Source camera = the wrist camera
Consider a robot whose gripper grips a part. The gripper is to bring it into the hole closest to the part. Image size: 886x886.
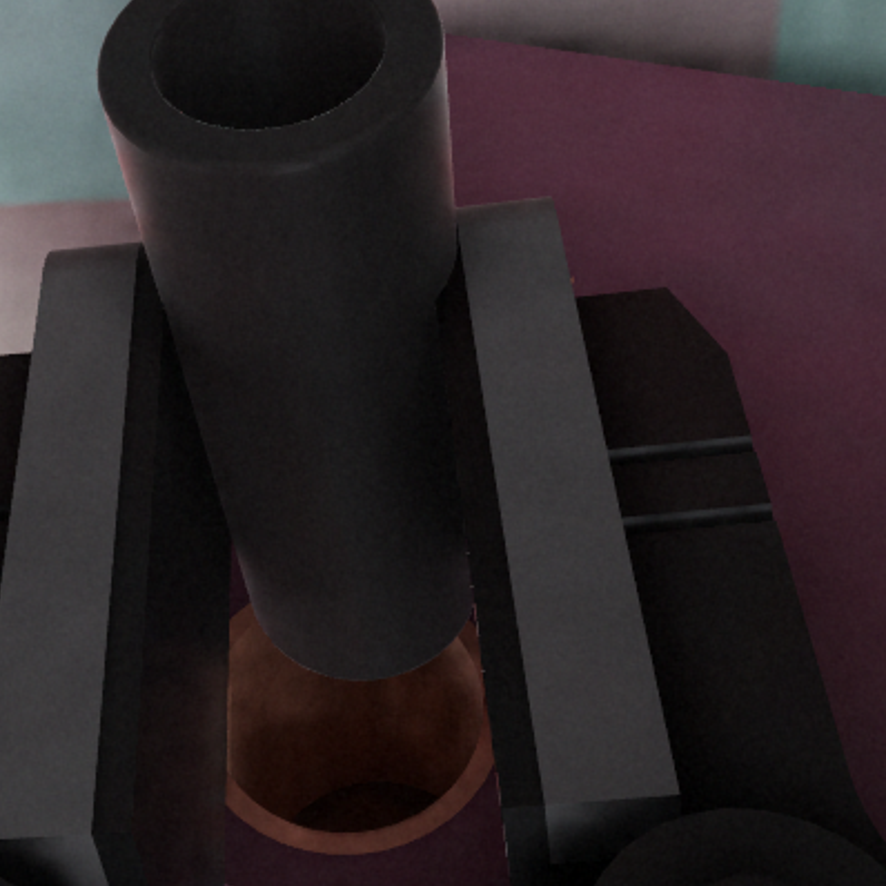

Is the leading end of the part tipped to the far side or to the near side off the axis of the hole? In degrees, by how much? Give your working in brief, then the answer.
If it were straight, the part would be seen about 34° from end-on
It's seen about 33° from end-on
Its back end leans 34 - 33 = 1° to the near side, so its leading end points to the far side
Answer: far side, 1°

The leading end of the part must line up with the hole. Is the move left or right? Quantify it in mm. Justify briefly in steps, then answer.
Leading end at (364, 585), hole at (345, 704)
Gap along the axis ≈ 11.7 mm
Pushed straight in, it lands at (380, 688)
Its miss has a component of 37.1 px right
Scale that way ≈ 15.44 px/mm
Offset = 37.1 / 15.44 = 2.4 mm
Answer: left, 2.4 mm

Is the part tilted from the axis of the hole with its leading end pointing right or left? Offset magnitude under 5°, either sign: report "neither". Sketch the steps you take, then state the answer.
Leading end at (364, 585)
30 mm back along its center line: (305, 255)
If it were straight, that would be at (311, 250)
The difference has a component of 7.1 px left
At about 19.58 px/mm, that's 7.1 / 19.58 = 0.4 mm
Its back end leans asin(0.4 / 30) = 1° that way, so its leading end points right
Answer: neither

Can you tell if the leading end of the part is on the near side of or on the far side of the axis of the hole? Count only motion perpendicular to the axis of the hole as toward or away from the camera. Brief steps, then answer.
Leading end at (364, 585), hole at (345, 704)
Gap along the axis ≈ 11.7 mm
Pushed straight in, it lands at (380, 688)
Its miss has a component of 10.9 px to the far side
Scale that way ≈ 13.85 px/mm
Offset = 10.9 / 13.85 = 0.8 mm
Answer: far side

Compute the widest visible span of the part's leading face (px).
229 px

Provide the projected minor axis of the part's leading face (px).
196 px

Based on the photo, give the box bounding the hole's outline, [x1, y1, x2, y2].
[211, 588, 482, 831]

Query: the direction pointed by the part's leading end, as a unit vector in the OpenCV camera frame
[0.18, 0.73, 0.66]

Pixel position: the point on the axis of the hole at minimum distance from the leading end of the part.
(327, 602)
